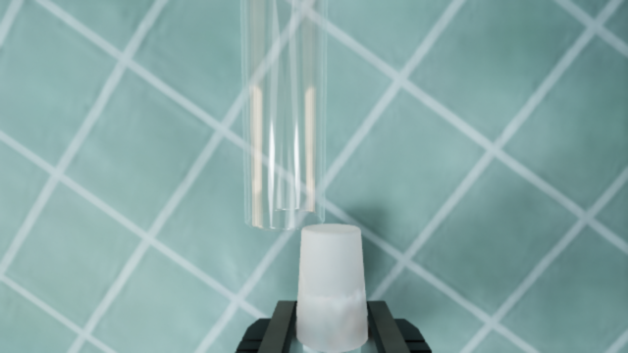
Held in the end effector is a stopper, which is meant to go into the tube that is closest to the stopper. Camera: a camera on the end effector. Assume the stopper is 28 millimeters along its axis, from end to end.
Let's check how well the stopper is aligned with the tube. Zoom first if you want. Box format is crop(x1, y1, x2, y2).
crop(210, 63, 500, 353)
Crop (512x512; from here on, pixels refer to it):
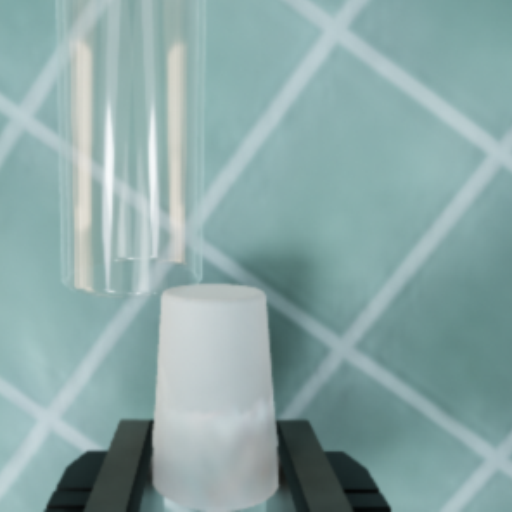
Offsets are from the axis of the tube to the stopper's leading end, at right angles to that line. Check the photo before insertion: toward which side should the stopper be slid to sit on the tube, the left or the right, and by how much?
The left, 11.9 mm
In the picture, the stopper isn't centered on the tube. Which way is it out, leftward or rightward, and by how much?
Rightward, 11.9 mm
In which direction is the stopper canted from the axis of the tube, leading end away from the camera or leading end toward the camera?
away
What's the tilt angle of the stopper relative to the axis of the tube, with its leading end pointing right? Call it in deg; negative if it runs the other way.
-1
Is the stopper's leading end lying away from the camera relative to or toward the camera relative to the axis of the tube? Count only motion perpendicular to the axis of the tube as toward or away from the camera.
away
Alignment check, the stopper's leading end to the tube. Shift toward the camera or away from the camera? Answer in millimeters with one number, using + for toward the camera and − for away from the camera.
4.7
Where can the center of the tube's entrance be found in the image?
[132, 277]
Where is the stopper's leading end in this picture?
[213, 290]
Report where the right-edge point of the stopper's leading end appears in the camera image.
[265, 290]
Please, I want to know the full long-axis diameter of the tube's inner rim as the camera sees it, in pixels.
128 px
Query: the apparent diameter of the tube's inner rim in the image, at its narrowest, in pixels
34 px
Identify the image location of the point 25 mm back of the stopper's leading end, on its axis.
[214, 455]
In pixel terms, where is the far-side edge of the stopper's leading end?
[209, 283]
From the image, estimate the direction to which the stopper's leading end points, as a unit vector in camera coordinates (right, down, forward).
[-0.01, -1.00, 0.02]
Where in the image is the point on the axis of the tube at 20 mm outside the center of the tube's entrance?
[133, 409]
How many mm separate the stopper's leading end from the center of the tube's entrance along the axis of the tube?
3.3 mm
